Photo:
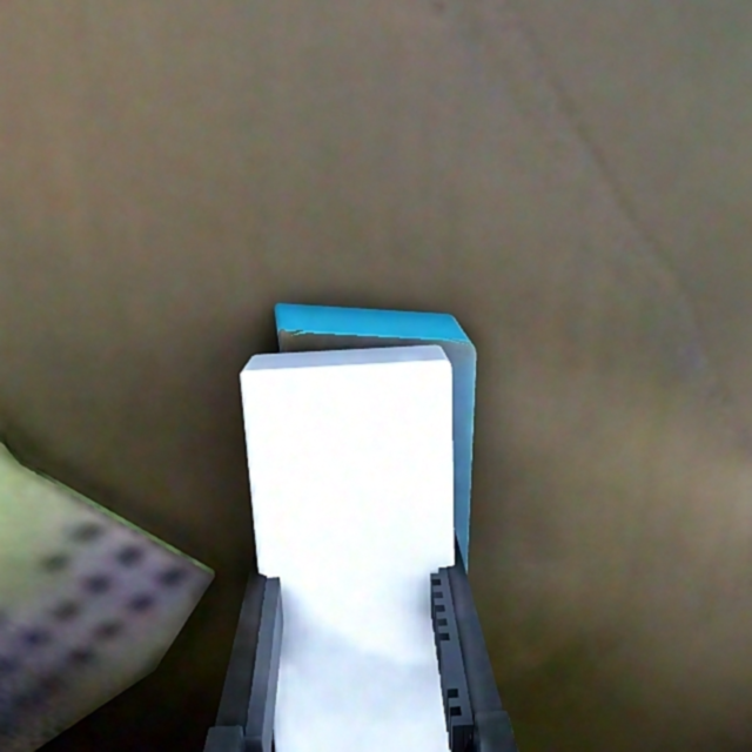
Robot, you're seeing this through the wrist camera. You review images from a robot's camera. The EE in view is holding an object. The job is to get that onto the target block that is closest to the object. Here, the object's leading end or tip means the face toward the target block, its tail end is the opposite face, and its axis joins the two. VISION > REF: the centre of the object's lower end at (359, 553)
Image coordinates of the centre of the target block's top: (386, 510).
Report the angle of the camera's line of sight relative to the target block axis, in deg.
39°
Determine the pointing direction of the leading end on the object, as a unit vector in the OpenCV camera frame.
[-0.02, -0.22, 0.97]
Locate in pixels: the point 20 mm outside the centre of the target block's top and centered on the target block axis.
(401, 558)
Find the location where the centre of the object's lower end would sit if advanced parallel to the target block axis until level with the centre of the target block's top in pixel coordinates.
(349, 512)
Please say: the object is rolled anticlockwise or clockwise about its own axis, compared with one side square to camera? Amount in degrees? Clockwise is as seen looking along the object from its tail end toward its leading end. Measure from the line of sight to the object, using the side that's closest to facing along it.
anticlockwise, 3°
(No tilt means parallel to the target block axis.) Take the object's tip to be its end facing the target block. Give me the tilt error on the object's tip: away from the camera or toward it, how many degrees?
Away from the camera, 16°
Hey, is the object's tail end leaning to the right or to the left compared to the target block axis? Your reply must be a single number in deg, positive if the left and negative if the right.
5
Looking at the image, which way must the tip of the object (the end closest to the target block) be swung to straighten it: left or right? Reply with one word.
left
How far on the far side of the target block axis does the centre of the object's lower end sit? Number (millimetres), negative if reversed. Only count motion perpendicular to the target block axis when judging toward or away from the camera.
-2.6
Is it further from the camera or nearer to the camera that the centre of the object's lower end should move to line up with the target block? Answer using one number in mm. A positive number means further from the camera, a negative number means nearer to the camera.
2.6
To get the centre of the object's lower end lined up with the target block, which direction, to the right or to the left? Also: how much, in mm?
right, 9.9 mm
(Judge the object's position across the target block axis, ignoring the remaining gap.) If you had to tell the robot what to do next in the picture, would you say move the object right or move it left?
I'd say move it right.
